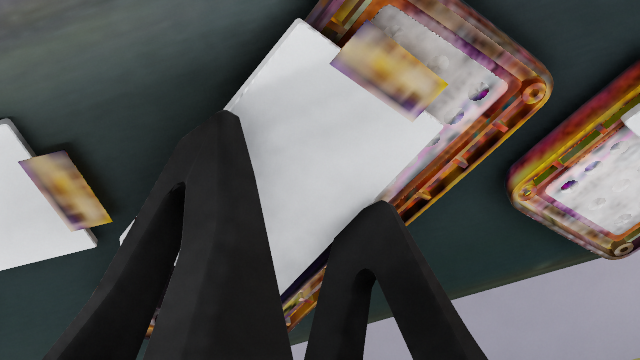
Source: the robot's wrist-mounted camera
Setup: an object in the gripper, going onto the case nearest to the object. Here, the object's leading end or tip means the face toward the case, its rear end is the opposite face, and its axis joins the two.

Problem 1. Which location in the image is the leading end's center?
(282,178)
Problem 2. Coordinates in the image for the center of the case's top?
(295,216)
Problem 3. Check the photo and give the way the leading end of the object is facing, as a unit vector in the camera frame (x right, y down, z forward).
[-0.28, -0.60, 0.75]
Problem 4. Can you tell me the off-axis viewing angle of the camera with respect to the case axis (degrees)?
48
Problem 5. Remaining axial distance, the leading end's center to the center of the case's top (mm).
7 mm
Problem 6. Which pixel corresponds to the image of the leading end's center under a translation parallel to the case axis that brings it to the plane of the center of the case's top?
(279,156)
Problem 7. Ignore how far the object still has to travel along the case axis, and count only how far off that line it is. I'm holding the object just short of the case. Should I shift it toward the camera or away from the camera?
I should shift it away from the camera.
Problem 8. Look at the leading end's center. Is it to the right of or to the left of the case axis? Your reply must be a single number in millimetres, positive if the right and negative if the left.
-2
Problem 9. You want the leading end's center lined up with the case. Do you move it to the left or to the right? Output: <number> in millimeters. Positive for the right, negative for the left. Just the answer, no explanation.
+2
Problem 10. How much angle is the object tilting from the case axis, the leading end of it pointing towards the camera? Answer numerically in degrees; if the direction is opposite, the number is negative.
-5
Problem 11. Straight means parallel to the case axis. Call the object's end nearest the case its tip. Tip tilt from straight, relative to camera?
5° away from the camera.
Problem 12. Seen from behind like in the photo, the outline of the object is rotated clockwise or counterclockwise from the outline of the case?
clockwise
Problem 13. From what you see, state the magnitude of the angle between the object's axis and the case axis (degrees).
10
